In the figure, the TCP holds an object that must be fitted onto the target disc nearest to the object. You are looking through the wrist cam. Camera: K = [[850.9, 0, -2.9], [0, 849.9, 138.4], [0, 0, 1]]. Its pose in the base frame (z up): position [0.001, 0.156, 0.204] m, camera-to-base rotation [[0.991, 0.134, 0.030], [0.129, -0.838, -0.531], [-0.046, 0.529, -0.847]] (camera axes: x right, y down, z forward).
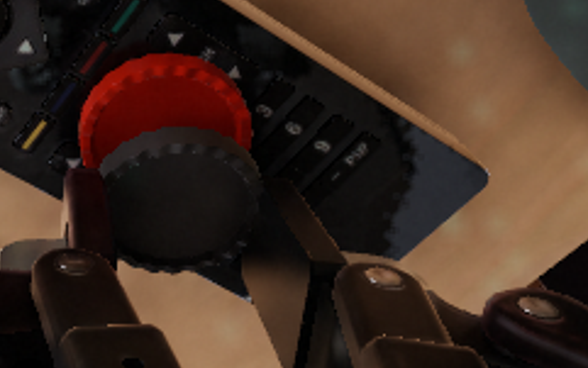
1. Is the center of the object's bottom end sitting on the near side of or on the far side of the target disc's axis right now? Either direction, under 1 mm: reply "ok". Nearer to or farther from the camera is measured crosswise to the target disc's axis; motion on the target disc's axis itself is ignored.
far side

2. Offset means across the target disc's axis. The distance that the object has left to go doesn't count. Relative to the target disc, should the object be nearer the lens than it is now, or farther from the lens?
Nearer

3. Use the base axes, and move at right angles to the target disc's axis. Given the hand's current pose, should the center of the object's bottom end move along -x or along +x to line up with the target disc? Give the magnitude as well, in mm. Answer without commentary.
3 mm -x

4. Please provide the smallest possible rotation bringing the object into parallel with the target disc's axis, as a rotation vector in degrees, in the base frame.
[-5, 0, 0]

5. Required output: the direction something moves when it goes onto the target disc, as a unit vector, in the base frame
[0.00, 0.00, -1.00]

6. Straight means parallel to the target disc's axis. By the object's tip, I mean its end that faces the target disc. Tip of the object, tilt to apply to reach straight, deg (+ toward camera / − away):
-5°

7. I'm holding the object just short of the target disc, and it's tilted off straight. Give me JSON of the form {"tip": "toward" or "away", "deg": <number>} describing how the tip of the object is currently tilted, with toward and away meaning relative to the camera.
{"tip": "toward", "deg": 5}
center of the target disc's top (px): (165, 142)
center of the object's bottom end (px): (173, 192)
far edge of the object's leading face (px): (187, 251)
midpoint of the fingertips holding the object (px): (171, 216)
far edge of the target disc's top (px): (180, 209)
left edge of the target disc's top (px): (81, 160)
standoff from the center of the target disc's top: 4 mm
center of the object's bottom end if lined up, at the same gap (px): (168, 153)
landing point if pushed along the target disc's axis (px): (171, 180)
